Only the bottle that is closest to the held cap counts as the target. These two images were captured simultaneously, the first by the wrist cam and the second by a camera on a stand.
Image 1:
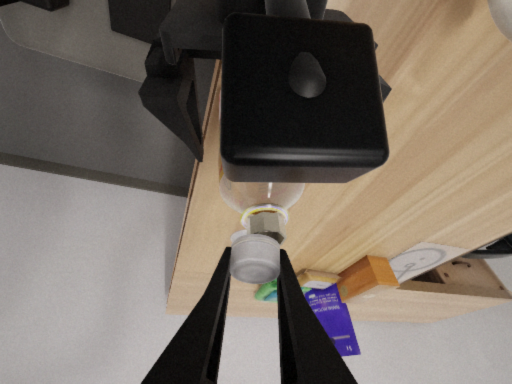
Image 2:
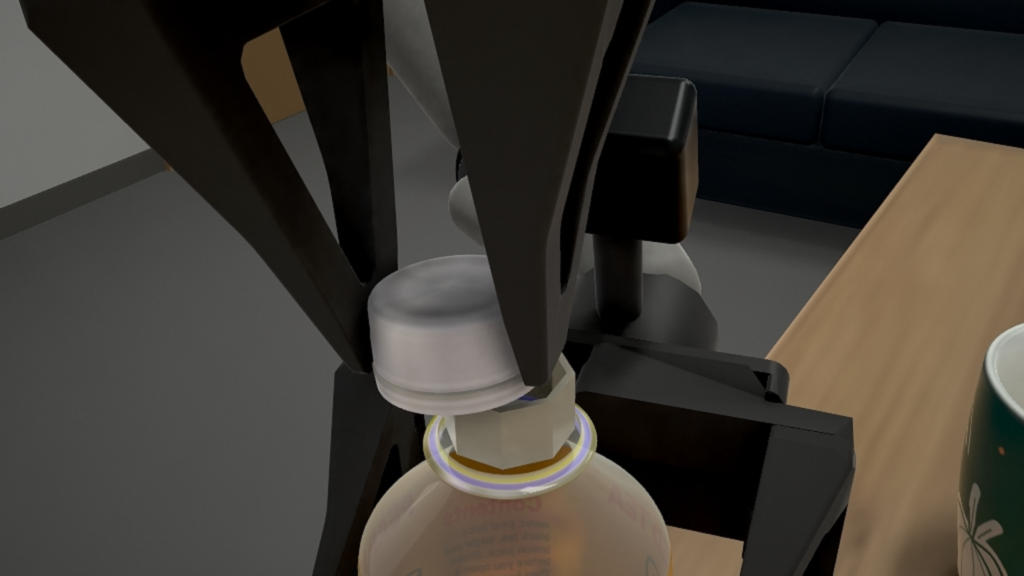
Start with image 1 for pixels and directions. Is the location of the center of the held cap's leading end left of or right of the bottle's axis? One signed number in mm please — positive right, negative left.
-7.2
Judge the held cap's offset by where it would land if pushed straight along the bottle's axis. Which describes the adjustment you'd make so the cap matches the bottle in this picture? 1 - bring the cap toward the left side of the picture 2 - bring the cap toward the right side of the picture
2
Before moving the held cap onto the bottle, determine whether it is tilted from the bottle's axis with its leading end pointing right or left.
right
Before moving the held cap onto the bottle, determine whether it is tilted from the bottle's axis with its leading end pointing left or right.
right
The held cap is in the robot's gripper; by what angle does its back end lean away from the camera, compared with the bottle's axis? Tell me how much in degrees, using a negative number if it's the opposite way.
-5
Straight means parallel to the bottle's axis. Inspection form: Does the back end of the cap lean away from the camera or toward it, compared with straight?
The back end leans 5° toward the camera.
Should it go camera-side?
Yes.
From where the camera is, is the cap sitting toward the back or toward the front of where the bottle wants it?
back
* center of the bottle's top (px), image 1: [266, 240]
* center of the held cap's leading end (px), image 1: [255, 248]
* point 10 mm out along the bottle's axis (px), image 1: [268, 255]
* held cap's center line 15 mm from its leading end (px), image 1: [254, 272]
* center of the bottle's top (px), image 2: [507, 371]
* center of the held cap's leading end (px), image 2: [461, 368]
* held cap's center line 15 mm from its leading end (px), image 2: [451, 291]
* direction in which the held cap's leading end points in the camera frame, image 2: [0.09, 0.90, 0.42]
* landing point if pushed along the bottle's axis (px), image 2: [462, 381]
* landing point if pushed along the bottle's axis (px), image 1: [255, 244]
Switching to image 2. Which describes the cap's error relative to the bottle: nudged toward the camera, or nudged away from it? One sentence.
It's nudged toward the camera.
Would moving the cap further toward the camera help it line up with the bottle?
No
